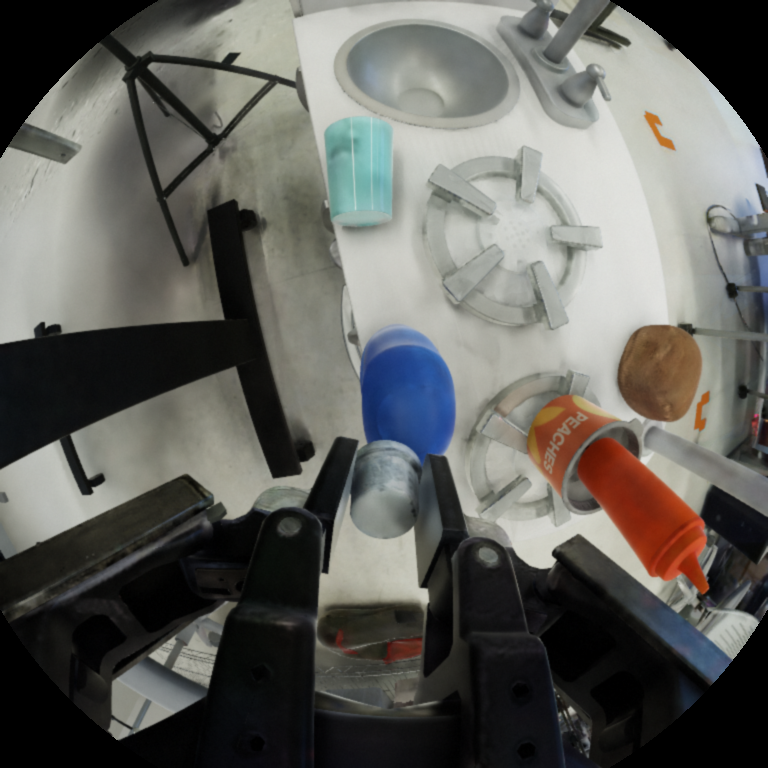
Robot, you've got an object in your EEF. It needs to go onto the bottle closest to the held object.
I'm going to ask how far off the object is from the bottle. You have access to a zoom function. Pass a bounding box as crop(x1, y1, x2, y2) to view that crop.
crop(330, 400, 480, 550)
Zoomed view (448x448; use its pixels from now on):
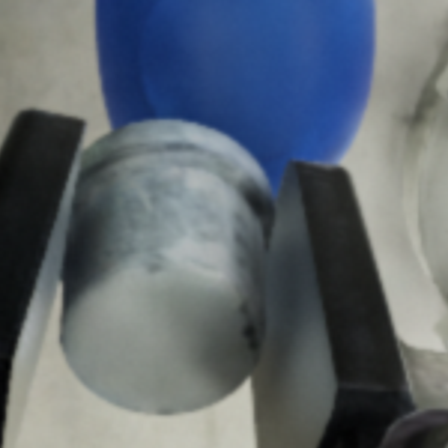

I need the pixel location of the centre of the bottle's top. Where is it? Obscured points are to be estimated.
(250, 106)

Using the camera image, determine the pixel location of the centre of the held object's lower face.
(165, 217)

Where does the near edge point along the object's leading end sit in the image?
(148, 118)

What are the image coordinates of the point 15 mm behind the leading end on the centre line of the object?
(163, 289)

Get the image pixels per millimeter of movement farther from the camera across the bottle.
7.5

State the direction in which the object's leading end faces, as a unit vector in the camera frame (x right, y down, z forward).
[0.02, -0.23, 0.97]

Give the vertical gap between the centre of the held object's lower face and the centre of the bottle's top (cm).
1.0

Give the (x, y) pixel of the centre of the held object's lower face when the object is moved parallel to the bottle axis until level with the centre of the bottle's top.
(164, 180)

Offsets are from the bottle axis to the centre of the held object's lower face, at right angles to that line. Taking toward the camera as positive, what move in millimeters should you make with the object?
8 mm

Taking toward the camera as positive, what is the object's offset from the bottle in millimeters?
-8 mm

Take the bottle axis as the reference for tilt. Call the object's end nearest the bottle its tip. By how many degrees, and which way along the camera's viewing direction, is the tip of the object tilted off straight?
2° toward the camera

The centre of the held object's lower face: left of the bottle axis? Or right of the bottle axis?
Left

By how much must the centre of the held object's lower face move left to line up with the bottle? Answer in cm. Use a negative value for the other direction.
-1.2
